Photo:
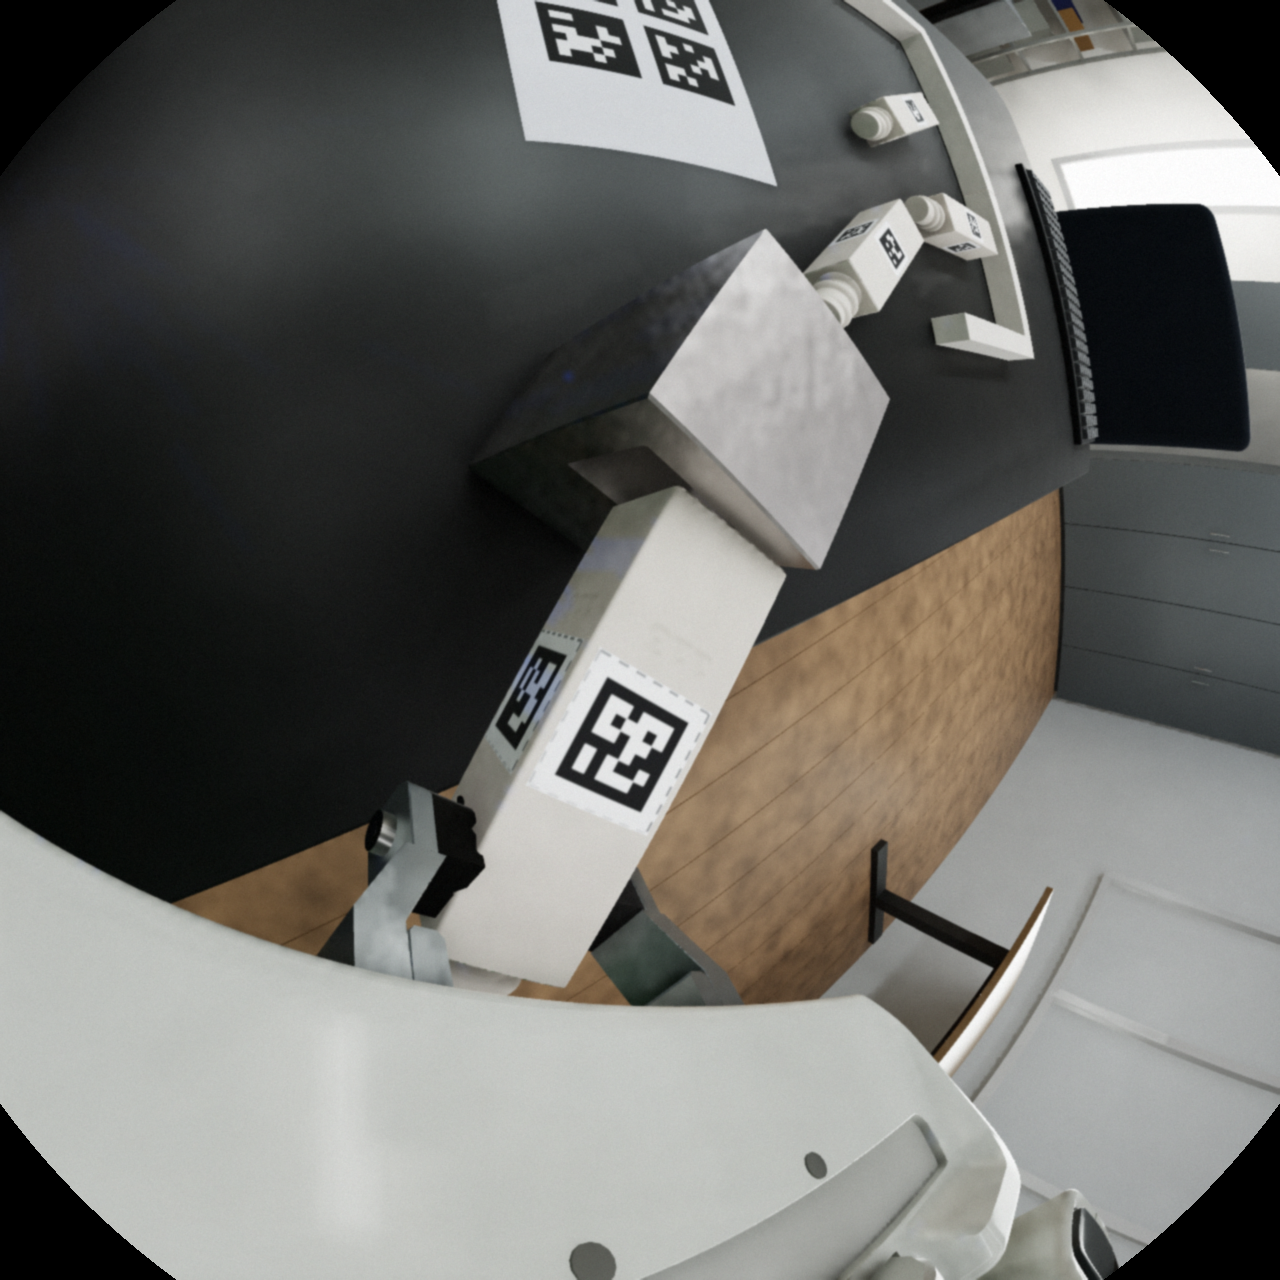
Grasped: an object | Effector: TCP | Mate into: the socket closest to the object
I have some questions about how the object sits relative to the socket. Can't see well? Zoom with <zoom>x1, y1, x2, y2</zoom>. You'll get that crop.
<zoom>280, 410, 970, 1100</zoom>
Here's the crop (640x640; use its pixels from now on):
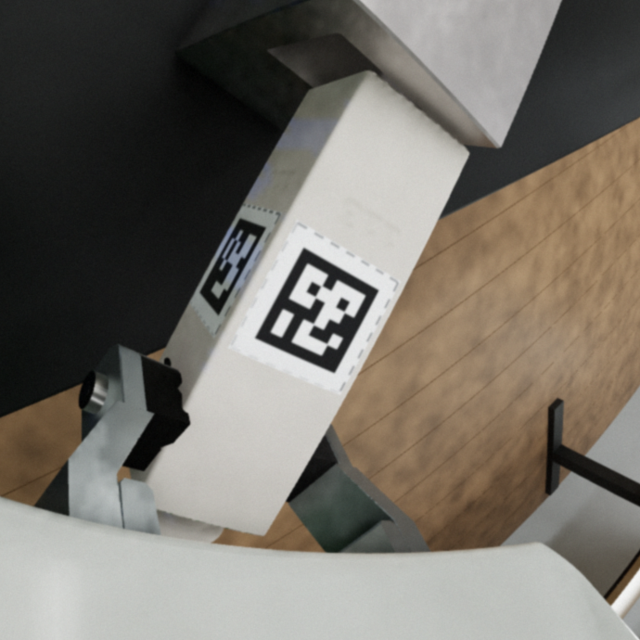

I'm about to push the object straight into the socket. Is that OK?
Not yet. Turn the object 9.3° clockwise, as seen from its rear end. Move the object 12 mm to the left and 3 mm nearer to the camera. Then slide it straight in.

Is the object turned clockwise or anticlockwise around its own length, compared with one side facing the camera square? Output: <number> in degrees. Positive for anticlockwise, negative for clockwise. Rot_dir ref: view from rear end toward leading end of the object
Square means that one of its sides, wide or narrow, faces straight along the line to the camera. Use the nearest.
-25.1

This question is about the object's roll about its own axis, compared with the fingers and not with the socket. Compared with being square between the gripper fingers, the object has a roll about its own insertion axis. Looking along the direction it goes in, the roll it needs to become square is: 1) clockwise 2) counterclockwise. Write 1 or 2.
1

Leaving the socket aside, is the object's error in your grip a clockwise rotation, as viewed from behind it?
No
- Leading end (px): (386, 116)
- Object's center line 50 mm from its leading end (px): (284, 305)
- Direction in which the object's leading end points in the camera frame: [0.47, -0.87, 0.14]
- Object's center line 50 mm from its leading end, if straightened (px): (284, 305)
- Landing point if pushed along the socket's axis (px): (389, 111)
